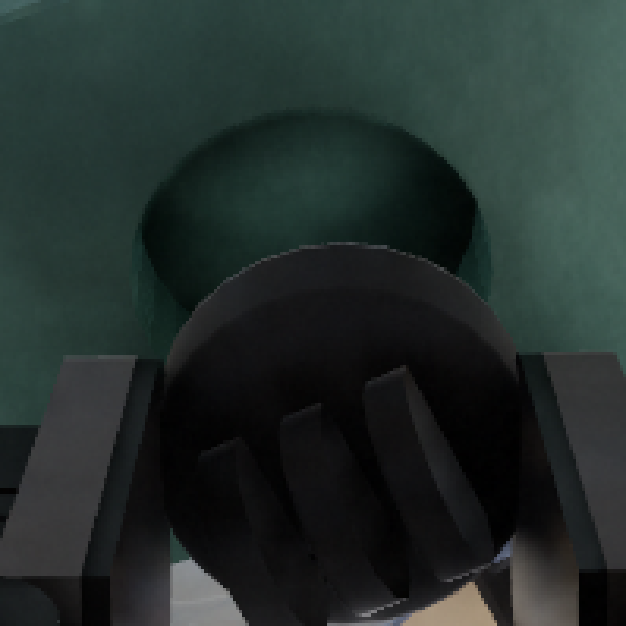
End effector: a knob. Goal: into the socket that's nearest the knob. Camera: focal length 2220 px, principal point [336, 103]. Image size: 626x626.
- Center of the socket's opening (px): [311, 275]
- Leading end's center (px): [343, 404]
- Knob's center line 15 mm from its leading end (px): [345, 518]
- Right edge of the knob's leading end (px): [527, 393]
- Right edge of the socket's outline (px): [492, 261]
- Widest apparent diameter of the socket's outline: 361 px
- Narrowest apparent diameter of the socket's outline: 321 px
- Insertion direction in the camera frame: [-0.04, -0.39, 0.92]
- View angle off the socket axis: 27.1 degrees
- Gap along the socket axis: 10.6 mm
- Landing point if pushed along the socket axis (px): [337, 334]
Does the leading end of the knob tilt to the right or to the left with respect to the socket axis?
Right
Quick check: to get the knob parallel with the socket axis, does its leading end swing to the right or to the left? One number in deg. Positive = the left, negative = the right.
+1.7
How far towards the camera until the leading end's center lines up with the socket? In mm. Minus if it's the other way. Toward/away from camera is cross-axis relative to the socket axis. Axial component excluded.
+5.3
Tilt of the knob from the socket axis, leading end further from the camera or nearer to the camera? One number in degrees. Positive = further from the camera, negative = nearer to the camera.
+0.3
